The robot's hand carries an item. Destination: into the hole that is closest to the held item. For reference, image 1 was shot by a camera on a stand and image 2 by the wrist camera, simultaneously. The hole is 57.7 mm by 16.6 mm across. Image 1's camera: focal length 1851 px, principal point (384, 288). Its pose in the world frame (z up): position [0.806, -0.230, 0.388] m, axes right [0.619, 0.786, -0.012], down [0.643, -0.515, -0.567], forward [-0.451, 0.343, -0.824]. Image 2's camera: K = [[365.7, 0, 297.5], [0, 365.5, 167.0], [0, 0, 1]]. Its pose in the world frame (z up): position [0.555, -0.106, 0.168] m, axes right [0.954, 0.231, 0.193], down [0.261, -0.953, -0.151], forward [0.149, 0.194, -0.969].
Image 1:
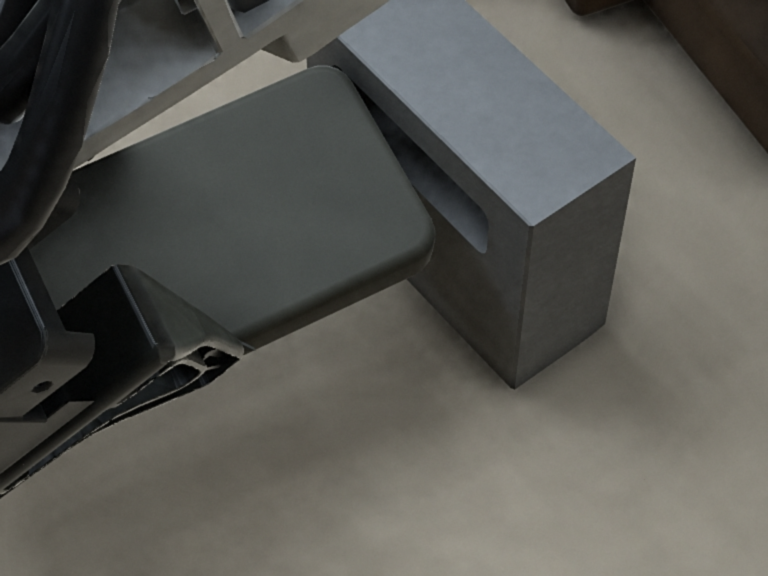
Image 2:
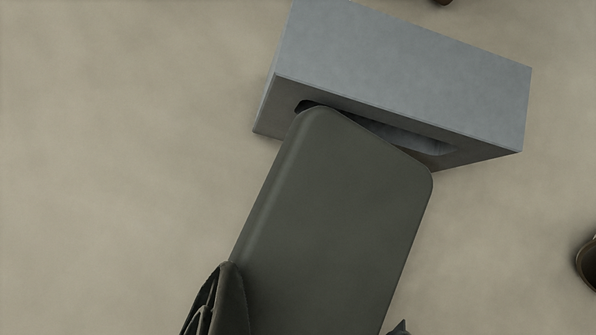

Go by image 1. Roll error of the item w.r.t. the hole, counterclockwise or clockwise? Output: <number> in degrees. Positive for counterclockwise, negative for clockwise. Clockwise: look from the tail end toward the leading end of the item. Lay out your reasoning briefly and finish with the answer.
Across its leading end, its midline runs from (343, 75) to (439, 241)
Matched to the hole, that would run from (343, 86) to (440, 231)
So it's rolled about 11° clockwise
Final answer: -11
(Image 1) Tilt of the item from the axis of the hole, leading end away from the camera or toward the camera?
Toward
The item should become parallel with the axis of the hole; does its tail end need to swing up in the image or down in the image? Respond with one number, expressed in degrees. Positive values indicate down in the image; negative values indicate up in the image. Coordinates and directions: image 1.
7
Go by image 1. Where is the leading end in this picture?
(390, 157)
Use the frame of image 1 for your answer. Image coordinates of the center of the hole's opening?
(407, 157)
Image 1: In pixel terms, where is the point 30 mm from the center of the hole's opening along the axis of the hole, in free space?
(303, 223)
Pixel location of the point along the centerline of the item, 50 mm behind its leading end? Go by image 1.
(194, 246)
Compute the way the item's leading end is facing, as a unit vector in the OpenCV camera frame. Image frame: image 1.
[0.88, -0.41, 0.22]
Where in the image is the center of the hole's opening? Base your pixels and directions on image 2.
(376, 130)
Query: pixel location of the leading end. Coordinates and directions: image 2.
(372, 138)
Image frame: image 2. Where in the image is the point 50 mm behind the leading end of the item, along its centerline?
(314, 278)
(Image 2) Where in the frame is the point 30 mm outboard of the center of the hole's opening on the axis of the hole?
(358, 214)
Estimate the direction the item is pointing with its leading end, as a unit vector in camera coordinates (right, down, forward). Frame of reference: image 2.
[0.41, -0.90, 0.18]
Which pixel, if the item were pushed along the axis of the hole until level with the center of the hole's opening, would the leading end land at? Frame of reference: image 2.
(374, 127)
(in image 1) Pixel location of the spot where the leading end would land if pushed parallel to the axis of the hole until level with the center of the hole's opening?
(404, 148)
